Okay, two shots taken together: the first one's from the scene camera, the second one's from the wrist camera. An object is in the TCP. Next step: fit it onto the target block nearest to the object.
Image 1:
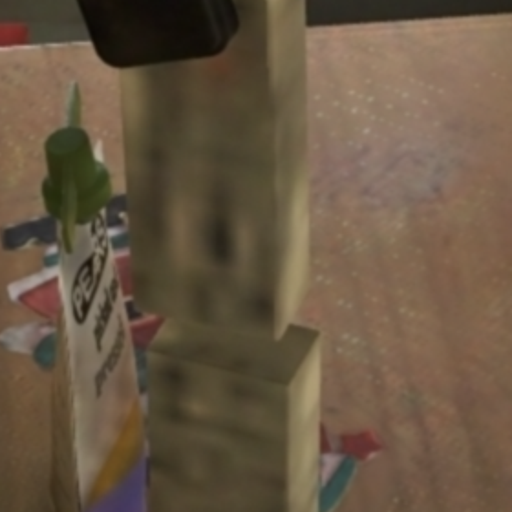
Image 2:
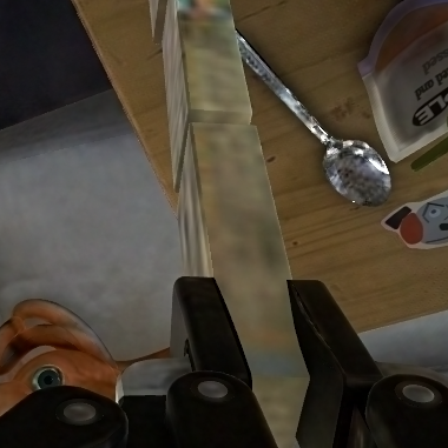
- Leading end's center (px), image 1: (222, 299)
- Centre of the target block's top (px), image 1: (233, 339)
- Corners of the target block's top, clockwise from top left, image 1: (179, 294), (323, 328), (289, 386), (143, 349)
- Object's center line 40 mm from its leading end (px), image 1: (211, 94)
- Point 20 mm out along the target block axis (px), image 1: (231, 241)
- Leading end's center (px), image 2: (214, 168)
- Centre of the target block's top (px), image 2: (212, 154)
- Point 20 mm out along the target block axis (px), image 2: (219, 207)
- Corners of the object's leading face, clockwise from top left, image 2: (189, 120), (256, 124), (239, 213), (176, 210)
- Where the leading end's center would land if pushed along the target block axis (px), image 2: (211, 148)
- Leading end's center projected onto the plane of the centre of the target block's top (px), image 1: (223, 338)
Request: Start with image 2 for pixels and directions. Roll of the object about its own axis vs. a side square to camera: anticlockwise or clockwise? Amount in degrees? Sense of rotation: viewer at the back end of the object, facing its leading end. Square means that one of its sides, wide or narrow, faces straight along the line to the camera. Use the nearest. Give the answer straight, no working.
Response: Clockwise, 15.3 degrees
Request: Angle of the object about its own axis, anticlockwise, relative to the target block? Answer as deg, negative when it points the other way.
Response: 1.1
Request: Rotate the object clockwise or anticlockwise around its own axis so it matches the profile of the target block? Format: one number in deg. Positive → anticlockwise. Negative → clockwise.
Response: -1.1
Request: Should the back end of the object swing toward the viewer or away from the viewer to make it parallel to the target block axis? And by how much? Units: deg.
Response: Away, 1.4 degrees
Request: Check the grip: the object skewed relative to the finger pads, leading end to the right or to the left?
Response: Right
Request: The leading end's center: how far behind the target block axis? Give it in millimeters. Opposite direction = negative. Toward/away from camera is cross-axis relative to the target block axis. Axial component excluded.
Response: -1.7
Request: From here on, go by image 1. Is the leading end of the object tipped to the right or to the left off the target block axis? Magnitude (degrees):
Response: Right, 1.4 degrees
